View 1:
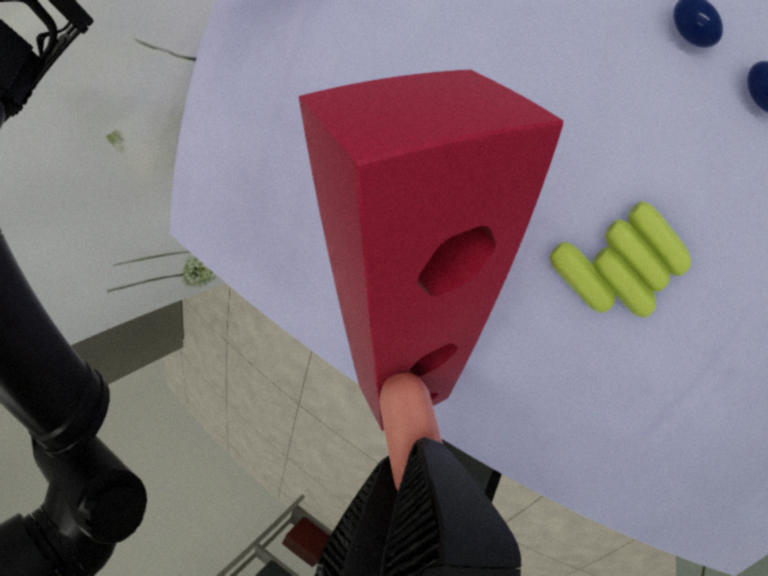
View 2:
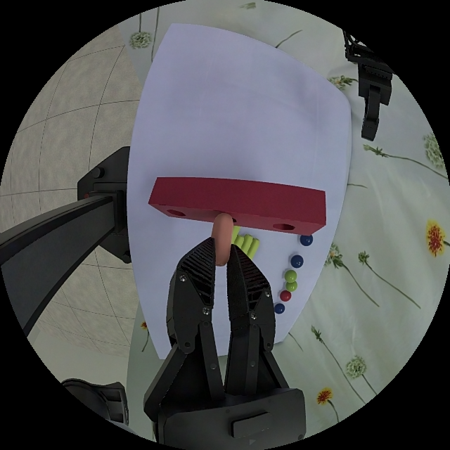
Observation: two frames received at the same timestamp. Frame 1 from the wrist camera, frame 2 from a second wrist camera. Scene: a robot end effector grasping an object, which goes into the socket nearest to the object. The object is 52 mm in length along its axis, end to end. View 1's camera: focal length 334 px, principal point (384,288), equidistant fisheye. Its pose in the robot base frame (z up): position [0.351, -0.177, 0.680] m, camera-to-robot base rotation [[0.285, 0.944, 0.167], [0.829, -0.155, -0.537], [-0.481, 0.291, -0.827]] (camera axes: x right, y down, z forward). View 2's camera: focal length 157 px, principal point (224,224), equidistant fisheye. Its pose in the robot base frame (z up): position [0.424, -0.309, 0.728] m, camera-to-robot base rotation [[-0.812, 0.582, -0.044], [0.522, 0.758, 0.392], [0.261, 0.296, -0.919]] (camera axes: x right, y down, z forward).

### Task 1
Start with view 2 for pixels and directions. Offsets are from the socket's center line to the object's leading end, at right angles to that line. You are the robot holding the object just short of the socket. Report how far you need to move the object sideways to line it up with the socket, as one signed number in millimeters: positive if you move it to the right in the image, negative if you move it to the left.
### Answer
+2 mm

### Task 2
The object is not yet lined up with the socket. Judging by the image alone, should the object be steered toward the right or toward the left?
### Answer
Toward the right
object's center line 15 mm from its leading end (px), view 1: (407,411)

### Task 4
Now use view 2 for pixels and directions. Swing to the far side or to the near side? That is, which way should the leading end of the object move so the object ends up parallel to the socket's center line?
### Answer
near side
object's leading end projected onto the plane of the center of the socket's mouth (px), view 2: (225,214)

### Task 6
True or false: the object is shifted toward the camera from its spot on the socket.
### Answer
True

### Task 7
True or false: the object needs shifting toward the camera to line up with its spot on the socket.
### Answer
False
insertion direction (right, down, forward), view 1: [-0.44, -0.72, 0.53]
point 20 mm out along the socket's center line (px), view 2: (222,236)
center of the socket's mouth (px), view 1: (432,361)
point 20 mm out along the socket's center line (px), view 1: (456,398)
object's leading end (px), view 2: (224,216)
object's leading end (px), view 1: (400,379)
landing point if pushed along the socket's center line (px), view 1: (398,375)
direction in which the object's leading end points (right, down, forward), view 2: [0.13, -0.85, 0.50]
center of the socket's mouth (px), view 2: (225,219)

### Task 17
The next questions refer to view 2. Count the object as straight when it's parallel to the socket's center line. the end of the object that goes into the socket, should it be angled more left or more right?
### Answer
right

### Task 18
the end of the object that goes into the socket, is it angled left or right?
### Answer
left
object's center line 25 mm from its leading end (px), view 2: (221,237)

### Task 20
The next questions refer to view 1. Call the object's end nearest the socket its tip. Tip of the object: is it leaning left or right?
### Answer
Right.
